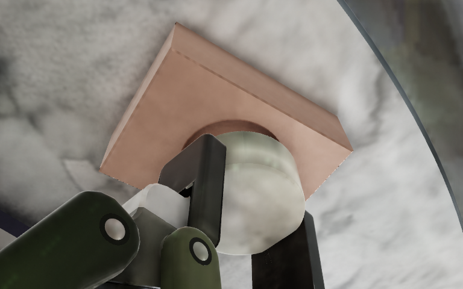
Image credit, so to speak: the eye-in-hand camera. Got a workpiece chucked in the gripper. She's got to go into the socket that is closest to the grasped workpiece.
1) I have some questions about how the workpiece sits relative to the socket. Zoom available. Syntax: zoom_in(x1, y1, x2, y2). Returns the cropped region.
zoom_in(130, 50, 360, 280)
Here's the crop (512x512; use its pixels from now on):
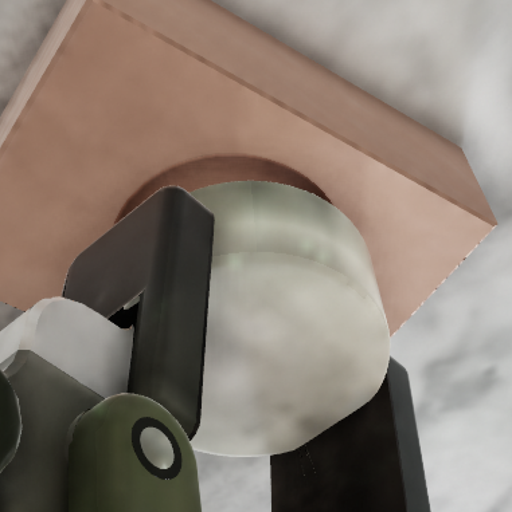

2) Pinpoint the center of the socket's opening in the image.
(227,255)

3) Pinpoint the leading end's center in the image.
(245,286)

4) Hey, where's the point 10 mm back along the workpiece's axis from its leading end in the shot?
(249,333)

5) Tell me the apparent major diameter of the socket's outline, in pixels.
236

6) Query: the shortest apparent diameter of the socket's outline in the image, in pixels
189

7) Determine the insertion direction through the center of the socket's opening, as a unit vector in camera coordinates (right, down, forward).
[-0.04, -0.55, 0.83]

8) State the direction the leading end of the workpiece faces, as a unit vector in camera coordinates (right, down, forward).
[-0.04, -0.57, 0.82]

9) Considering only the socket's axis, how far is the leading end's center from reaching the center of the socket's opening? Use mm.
13.9 mm

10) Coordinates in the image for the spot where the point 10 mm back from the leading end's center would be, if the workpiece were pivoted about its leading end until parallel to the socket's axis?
(249,332)

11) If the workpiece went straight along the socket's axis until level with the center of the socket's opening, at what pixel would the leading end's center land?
(240,231)

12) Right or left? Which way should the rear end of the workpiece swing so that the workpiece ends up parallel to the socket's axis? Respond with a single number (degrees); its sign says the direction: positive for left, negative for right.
0

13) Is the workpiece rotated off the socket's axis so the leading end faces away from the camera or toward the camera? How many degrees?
1° toward

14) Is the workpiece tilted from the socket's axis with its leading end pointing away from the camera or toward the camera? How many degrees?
1° toward

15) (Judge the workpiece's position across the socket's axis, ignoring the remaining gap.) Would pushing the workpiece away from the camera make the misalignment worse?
No

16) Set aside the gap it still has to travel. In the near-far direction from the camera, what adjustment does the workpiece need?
Move it farther from the camera.
